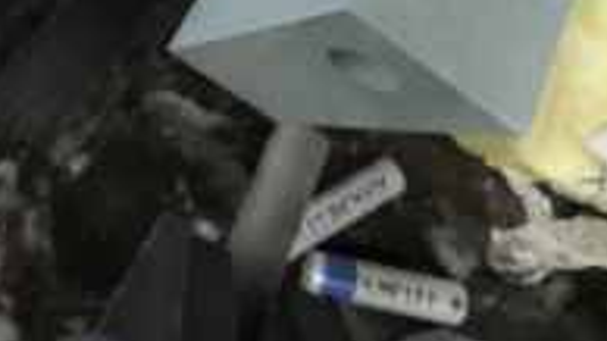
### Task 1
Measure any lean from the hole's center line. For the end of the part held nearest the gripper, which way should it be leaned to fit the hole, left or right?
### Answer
left

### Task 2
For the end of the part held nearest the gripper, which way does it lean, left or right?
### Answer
right

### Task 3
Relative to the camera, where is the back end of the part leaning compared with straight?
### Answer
Toward the camera

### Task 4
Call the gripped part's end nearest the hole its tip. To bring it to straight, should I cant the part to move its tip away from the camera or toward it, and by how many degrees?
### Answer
Tip toward the camera, 9°

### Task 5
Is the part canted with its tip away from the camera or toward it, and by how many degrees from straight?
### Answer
Tip away from the camera, 9°

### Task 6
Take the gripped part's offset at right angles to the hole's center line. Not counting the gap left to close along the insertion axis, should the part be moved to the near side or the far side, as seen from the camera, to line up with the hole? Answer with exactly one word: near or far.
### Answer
near

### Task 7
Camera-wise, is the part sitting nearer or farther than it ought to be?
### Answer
farther

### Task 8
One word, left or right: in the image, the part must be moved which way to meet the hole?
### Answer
right
